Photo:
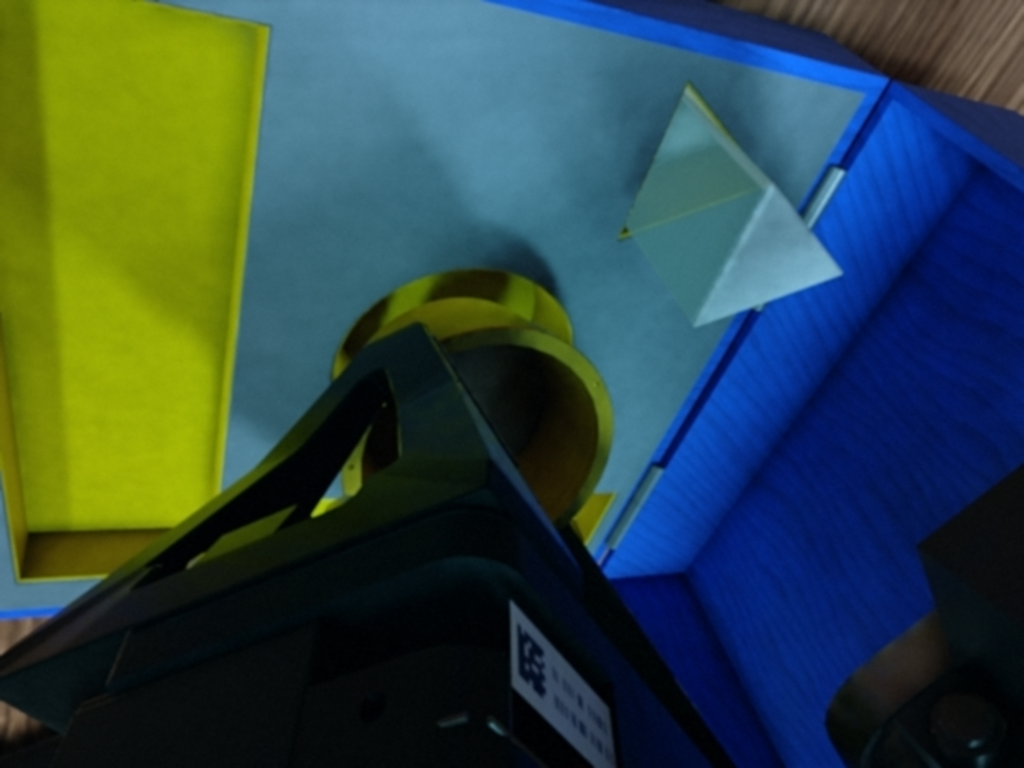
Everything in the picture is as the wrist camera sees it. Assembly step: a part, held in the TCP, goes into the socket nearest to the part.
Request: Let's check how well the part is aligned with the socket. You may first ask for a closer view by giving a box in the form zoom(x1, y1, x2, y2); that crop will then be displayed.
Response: zoom(160, 50, 730, 620)
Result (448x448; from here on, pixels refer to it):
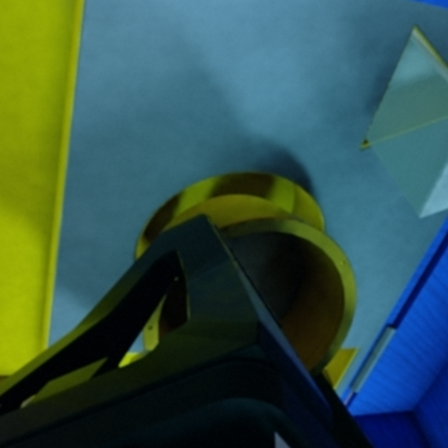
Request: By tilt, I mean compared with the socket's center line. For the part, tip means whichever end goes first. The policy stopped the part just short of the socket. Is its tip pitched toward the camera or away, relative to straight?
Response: Its tip is pitched away from the camera.
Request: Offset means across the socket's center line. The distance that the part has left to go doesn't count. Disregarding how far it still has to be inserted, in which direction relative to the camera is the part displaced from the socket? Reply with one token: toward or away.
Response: toward
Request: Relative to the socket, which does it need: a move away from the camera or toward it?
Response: away
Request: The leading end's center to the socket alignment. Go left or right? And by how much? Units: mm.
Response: right, 3.5 mm
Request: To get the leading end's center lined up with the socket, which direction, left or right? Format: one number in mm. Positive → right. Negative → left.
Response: +3.5
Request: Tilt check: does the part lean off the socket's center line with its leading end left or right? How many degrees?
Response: left, 7°
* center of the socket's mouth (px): (233, 252)
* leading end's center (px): (228, 274)
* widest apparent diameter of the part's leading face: 172 px
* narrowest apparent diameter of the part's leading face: 146 px
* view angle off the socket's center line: 45°
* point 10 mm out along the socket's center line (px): (240, 274)
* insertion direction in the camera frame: [-0.27, -0.68, 0.68]
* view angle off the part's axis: 32°
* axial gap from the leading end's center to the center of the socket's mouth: 10.1 mm
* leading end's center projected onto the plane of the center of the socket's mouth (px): (221, 251)
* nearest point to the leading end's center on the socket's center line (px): (240, 275)
